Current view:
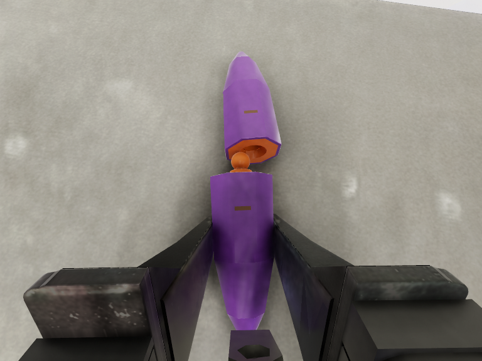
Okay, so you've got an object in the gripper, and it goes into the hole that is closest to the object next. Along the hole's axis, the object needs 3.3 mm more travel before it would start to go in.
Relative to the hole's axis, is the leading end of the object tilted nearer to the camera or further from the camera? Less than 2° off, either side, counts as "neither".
Nearer
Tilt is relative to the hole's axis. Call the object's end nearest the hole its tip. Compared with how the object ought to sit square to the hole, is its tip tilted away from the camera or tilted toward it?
Toward it
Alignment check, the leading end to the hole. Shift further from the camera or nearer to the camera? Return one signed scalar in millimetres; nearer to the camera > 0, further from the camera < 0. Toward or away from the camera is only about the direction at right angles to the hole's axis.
-8
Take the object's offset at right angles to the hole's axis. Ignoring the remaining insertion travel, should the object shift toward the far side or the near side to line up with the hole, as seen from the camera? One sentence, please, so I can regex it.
It should shift toward the far side.
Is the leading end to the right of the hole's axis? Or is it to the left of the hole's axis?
Left
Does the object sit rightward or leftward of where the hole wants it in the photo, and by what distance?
Leftward, 8 mm
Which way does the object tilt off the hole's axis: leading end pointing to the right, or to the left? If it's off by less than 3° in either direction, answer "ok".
Right
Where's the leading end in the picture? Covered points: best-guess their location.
(240, 152)
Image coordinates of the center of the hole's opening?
(252, 152)
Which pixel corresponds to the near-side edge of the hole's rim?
(252, 145)
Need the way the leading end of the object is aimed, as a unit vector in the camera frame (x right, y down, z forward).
[-0.03, -0.99, 0.15]
